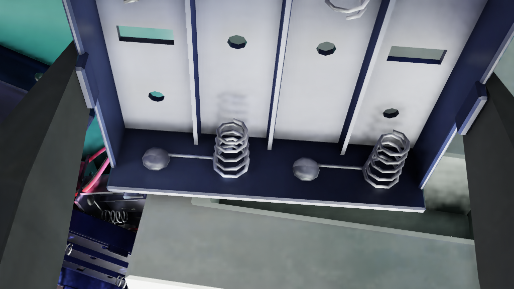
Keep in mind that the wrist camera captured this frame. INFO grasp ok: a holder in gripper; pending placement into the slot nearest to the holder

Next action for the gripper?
Twist the holder 4° clockwise, as seen from its tail end. Shift the holder 21 mm to the right and 11 mm away from the viewer. Then slide it straight in.

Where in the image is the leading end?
(267, 170)

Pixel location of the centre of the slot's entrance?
(365, 183)

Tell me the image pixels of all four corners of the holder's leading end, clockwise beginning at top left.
(122, 129), (414, 150), (423, 215), (107, 193)

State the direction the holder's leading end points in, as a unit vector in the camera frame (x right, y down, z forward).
[-0.06, 0.57, 0.82]

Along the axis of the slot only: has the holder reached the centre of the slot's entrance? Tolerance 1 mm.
no

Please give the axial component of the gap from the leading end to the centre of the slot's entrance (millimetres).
10 mm

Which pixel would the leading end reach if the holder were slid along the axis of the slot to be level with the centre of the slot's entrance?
(264, 193)
